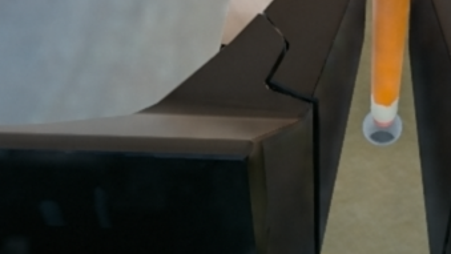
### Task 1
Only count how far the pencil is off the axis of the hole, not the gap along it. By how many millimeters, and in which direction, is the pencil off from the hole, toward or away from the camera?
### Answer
1.7 mm toward the camera
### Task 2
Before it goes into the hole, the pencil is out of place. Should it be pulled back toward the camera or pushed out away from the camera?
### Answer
Pushed out
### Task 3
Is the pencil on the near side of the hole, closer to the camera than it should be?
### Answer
Yes
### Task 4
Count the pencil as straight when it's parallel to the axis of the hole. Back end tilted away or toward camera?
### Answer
toward
